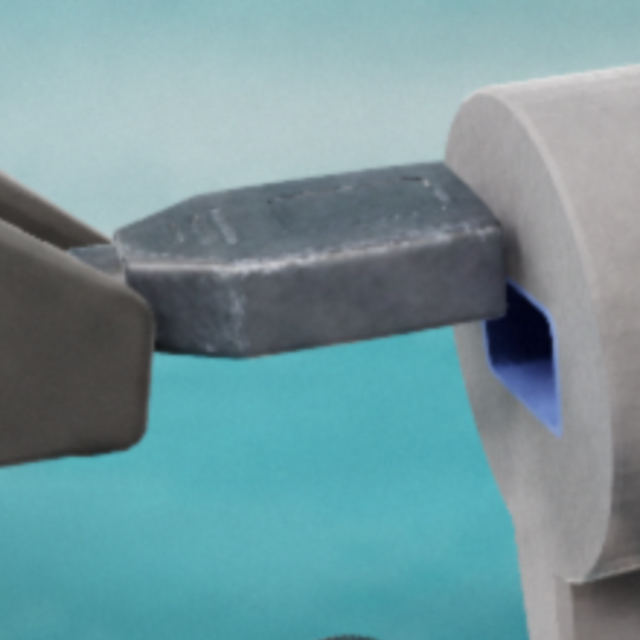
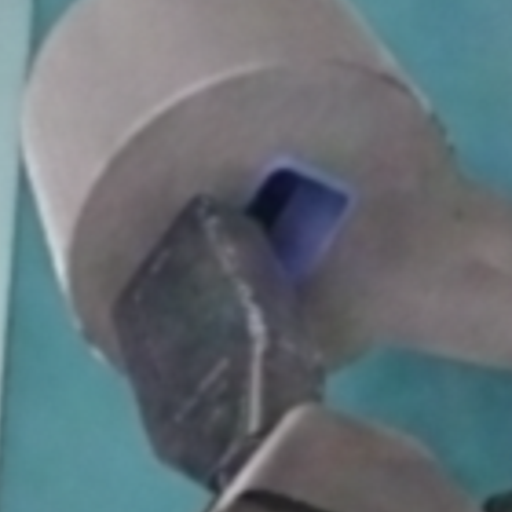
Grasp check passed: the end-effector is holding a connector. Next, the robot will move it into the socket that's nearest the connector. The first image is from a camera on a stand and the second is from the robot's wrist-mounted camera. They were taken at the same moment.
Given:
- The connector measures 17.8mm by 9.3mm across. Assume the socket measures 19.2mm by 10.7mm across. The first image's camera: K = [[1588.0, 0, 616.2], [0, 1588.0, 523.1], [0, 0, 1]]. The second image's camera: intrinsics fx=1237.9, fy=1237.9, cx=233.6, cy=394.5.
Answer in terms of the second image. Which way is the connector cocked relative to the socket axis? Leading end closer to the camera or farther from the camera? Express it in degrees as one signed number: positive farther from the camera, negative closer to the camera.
1
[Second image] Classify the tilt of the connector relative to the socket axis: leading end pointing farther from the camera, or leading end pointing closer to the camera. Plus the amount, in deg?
farther, 1°
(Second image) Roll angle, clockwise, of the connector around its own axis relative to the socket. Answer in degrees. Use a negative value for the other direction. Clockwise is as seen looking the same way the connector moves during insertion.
7
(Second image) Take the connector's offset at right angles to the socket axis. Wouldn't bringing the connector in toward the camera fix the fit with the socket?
No
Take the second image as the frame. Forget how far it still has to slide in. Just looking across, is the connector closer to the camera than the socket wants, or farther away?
closer
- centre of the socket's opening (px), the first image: (517, 343)
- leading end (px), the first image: (477, 235)
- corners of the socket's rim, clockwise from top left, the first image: (478, 258), (550, 316), (560, 434), (489, 366)
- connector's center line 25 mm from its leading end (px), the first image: (193, 279)
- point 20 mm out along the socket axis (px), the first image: (298, 387)
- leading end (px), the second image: (183, 266)
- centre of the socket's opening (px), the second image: (269, 251)
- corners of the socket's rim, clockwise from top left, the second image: (273, 163), (355, 194), (266, 329), (185, 306)
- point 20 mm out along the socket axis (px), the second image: (330, 372)
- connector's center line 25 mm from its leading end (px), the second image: (246, 427)
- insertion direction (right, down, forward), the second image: [-0.27, -0.66, 0.70]
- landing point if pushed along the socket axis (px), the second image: (179, 257)
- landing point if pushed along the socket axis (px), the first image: (493, 232)
